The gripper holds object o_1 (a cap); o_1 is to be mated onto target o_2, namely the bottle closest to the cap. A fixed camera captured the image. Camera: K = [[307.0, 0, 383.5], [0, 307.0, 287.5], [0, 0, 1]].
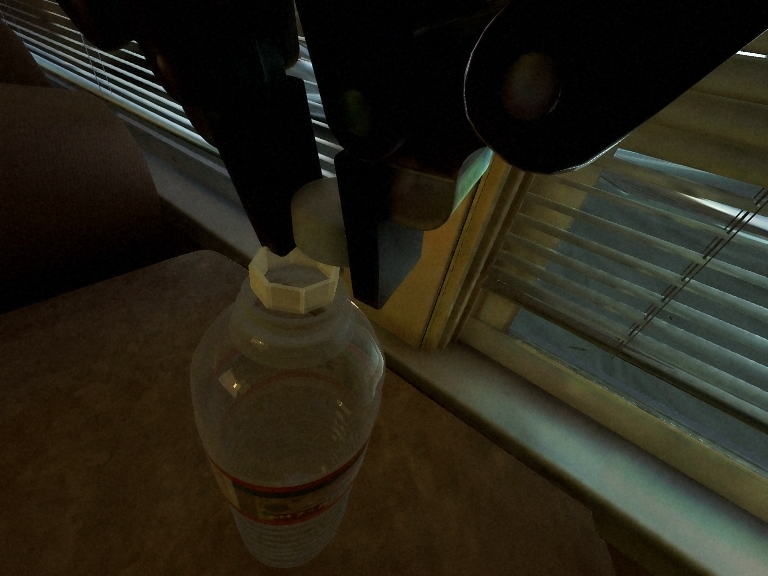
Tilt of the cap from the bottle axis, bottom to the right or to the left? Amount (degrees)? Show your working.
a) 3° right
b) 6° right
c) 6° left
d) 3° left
Bottom at (347, 235)
10 mm back along its center line: (348, 201)
If it were straight, that would be at (352, 200)
The difference has a component of 4.0 px to the left
At about 4.03 px/mm, that's 4.0 / 4.03 = 1.0 mm
Its top leans asin(1.0 / 10) = 6° that way, so its bottom points to the right
Final answer: b

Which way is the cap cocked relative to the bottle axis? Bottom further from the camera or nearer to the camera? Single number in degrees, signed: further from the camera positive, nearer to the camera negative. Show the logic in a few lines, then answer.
Bottom at (347, 235)
10 mm back along its center line: (348, 201)
If it were straight, that would be at (352, 200)
The difference has a component of 1.0 px nearer to the camera
At about 1.69 px/mm, that's 1.0 / 1.69 = 0.6 mm
Its top leans asin(0.6 / 10) = 3° that way, so its bottom points further from the camera
Final answer: 3

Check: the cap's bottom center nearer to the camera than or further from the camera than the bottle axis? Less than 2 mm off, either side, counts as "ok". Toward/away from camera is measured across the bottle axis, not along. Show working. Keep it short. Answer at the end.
Bottom at (347, 235), bottle at (296, 263)
Gap along the axis ≈ 6.1 mm
Pushed straight on, it lands at (345, 254)
Its miss has a component of 13.3 px further from the camera
Scale that way ≈ 2.09 px/mm
Offset = 13.3 / 2.09 = 6.4 mm
Final answer: further
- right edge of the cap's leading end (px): (398, 236)
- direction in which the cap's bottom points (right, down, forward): [-0.09, 0.73, 0.68]
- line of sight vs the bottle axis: 55°
